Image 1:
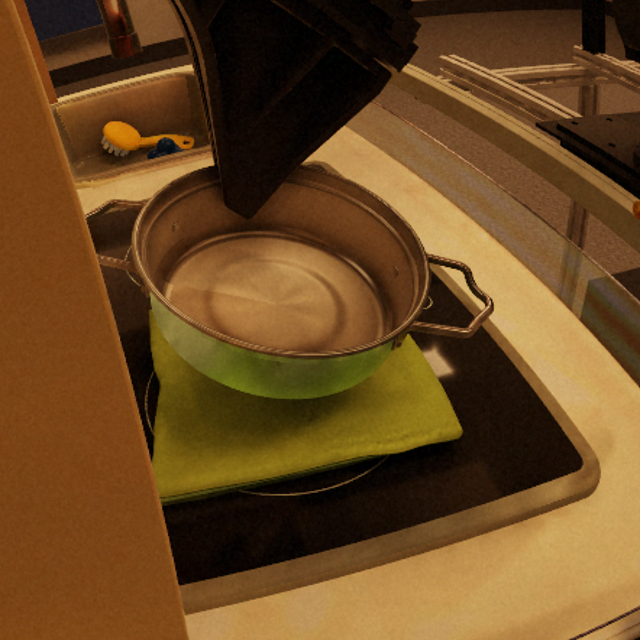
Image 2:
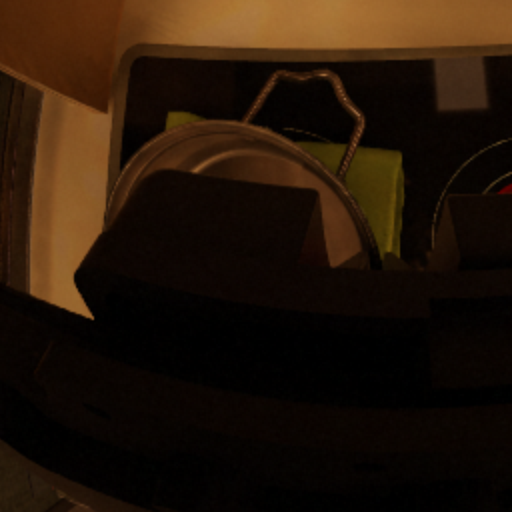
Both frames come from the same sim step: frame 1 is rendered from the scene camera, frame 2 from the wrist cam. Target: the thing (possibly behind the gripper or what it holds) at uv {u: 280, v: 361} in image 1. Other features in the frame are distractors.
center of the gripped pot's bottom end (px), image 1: x=274, y=306
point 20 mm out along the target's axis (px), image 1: x=277, y=317
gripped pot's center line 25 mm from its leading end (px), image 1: x=282, y=251
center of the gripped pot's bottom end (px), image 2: x=260, y=253
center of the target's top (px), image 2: x=268, y=248
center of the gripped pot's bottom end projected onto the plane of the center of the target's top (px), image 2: x=272, y=247
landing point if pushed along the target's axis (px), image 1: x=278, y=358

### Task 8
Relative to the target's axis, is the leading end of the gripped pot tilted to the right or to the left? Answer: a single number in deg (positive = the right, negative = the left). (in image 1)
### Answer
-10

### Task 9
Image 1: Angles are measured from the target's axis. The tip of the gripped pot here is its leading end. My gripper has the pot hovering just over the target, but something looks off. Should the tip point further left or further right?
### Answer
Further right.

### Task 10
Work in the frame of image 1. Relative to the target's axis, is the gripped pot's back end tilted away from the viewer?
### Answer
no

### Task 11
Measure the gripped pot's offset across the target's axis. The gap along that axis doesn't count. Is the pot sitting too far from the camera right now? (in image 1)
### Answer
Yes

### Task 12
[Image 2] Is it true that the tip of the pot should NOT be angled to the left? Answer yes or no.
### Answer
no

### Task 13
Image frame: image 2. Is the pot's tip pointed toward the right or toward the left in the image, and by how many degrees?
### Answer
Toward the right, 11°
